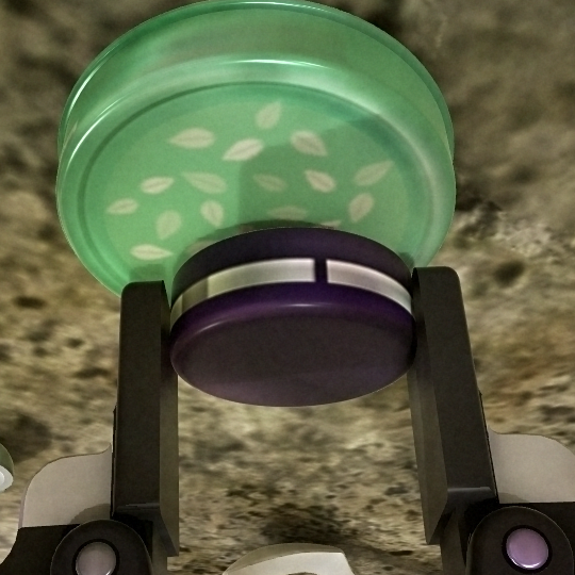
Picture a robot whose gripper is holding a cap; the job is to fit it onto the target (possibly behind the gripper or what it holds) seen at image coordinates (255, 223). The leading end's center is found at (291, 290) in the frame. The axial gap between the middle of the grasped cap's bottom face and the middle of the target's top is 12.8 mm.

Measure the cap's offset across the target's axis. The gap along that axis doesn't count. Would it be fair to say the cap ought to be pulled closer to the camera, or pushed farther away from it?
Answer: pulled

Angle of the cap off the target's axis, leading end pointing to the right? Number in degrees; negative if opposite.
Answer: -0.5

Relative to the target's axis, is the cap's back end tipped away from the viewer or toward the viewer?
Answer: away

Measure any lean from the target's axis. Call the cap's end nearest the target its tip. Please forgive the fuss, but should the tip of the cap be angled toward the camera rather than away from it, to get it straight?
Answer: No
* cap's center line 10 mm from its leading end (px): (293, 345)
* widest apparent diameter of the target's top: 401 px
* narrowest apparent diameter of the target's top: 277 px
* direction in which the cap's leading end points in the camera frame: [-0.01, -0.90, 0.43]
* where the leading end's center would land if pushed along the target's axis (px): (289, 232)
